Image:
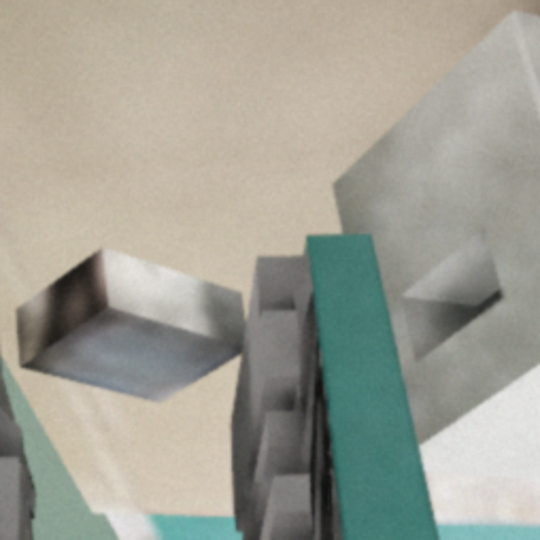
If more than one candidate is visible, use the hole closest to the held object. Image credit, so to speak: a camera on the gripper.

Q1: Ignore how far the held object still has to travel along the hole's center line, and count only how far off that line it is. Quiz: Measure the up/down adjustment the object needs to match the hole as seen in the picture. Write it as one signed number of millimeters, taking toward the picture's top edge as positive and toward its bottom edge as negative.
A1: +6.2 mm
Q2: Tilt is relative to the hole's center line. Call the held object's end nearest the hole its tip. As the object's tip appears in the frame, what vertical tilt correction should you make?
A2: Tip tilted up
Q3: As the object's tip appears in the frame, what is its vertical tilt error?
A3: Tip tilted down
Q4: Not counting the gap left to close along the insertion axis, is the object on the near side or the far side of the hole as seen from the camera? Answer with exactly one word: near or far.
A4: far
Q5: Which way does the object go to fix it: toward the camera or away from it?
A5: Toward the camera, 4.4 mm.
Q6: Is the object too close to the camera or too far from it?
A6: Too far
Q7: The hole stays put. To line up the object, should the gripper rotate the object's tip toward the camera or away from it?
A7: Rotate the tip 11.1° toward the camera.
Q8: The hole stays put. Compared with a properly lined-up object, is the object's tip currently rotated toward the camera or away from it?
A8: The tip is rotated 11.1° away from the camera.
